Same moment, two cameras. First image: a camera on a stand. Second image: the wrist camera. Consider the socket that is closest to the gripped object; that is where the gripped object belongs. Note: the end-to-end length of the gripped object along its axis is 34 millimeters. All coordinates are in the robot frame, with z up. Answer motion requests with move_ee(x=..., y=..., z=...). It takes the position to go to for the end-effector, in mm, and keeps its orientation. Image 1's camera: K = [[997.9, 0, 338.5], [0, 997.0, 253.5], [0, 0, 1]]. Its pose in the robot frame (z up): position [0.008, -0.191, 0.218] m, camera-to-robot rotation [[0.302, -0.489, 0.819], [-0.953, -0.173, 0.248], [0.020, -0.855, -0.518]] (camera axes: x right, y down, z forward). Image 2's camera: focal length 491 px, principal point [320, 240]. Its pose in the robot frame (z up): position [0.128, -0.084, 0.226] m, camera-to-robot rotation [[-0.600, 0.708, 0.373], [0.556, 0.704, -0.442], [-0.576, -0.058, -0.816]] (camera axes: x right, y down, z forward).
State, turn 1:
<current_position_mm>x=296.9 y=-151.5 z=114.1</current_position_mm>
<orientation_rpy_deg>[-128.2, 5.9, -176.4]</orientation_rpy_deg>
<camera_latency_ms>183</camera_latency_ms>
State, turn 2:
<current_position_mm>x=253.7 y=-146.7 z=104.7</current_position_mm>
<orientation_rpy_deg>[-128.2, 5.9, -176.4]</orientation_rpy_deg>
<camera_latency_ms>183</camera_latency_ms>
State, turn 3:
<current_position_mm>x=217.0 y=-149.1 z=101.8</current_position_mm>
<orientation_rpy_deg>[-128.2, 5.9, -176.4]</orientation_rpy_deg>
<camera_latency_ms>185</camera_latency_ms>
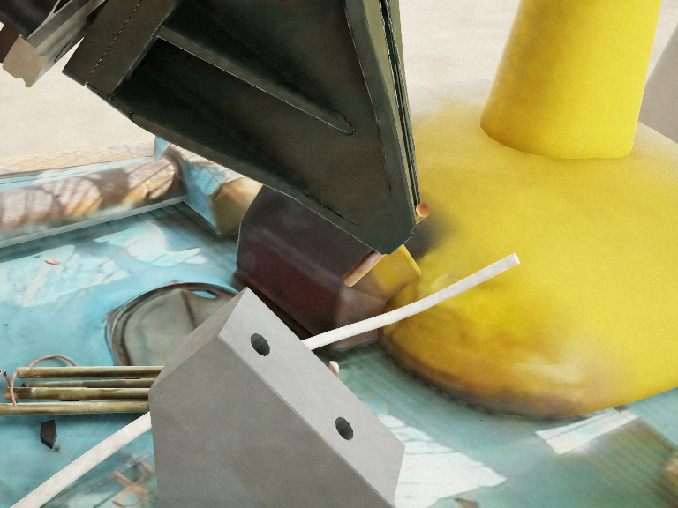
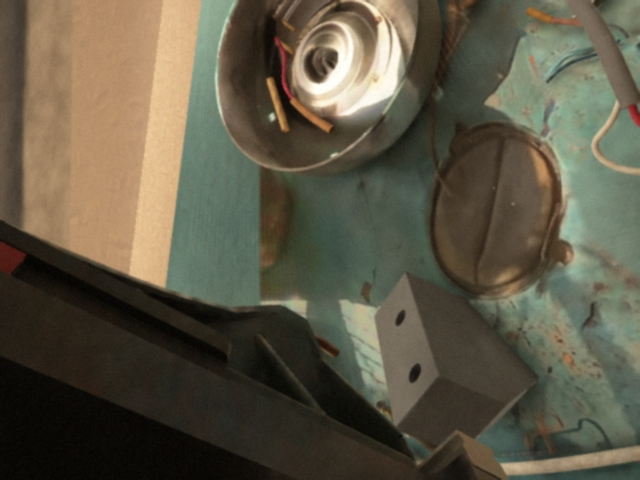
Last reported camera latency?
185 ms

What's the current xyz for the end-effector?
x=217.0 y=-149.1 z=101.8
